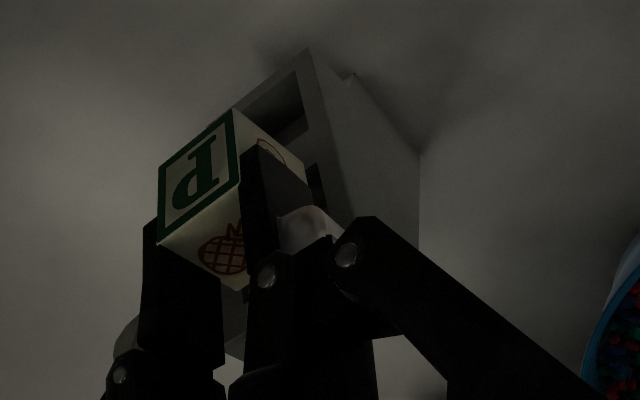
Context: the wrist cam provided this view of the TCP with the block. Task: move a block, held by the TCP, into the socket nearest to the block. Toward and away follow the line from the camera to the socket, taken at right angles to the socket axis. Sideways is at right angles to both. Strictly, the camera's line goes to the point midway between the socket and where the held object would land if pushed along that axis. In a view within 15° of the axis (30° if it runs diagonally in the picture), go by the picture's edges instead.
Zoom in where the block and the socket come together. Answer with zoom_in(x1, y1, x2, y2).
zoom_in(170, 100, 440, 370)
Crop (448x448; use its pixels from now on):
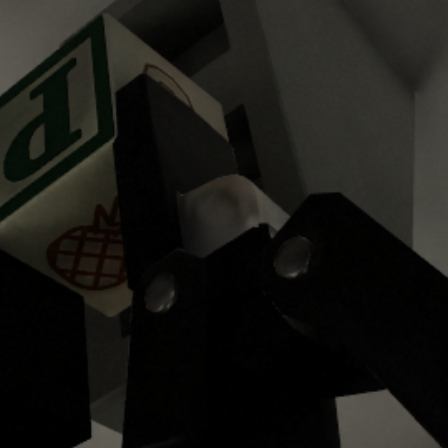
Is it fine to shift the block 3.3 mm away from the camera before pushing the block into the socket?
Yes. It's already straight, so go ahead.
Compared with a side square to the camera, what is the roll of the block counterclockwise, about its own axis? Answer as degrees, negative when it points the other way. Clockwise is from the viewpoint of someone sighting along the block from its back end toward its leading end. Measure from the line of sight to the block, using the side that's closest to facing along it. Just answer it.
-32.9
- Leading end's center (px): (169, 209)
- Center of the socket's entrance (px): (184, 217)
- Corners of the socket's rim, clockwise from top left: (108, 197), (243, 102), (276, 241), (121, 339)
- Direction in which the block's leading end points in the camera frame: [0.62, 0.48, 0.62]
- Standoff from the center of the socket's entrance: 6.1 mm
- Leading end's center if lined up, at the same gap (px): (161, 201)
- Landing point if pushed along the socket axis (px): (192, 225)
